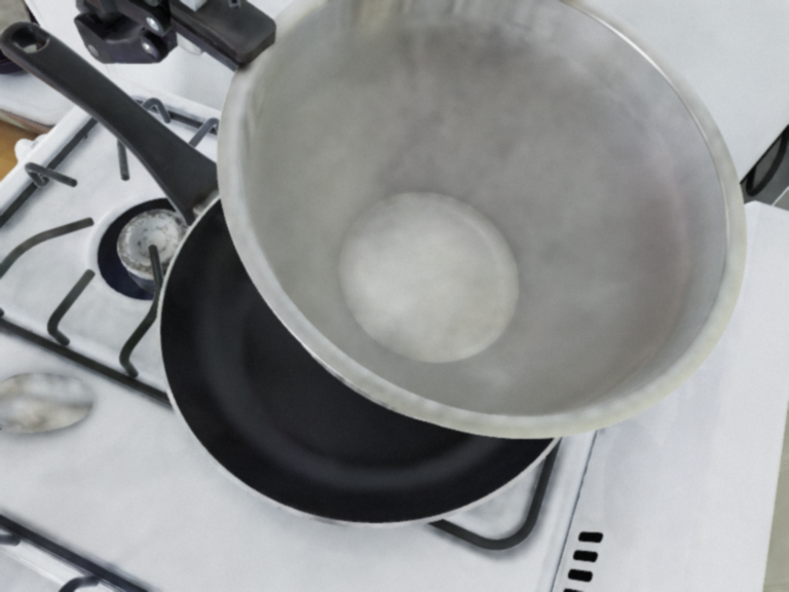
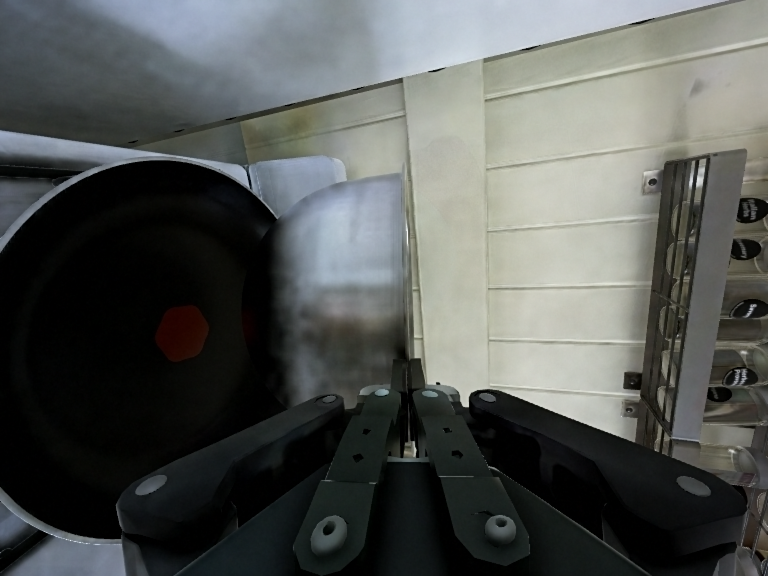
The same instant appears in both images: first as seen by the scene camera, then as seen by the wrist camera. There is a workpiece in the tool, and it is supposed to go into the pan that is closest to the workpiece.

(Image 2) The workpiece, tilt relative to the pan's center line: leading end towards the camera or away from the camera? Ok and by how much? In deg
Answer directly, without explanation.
Towards, 12 deg
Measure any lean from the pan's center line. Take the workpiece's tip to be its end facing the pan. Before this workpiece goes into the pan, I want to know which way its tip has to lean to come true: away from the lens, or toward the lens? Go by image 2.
Away from the lens
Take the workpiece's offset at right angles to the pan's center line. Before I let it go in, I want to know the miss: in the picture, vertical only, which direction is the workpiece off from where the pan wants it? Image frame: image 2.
Up
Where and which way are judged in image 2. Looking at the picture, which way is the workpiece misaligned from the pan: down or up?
Up
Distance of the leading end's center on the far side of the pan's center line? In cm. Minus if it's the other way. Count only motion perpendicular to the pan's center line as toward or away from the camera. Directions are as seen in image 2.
2.17
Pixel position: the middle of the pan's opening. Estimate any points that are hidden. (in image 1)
(378, 298)
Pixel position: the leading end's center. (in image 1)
(430, 273)
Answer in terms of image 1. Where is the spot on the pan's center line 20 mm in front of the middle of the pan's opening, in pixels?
(378, 282)
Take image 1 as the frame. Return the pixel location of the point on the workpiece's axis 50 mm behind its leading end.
(455, 233)
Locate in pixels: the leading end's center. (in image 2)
(276, 308)
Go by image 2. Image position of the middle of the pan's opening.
(223, 333)
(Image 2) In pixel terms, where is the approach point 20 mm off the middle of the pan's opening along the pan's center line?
(243, 333)
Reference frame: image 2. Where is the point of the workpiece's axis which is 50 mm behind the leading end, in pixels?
(333, 306)
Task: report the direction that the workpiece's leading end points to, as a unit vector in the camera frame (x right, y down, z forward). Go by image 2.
[-0.99, 0.03, 0.10]
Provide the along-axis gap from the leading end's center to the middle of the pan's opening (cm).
3.32 cm
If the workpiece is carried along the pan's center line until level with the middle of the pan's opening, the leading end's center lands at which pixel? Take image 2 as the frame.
(244, 308)
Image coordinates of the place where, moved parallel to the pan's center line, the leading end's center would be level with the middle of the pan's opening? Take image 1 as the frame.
(426, 300)
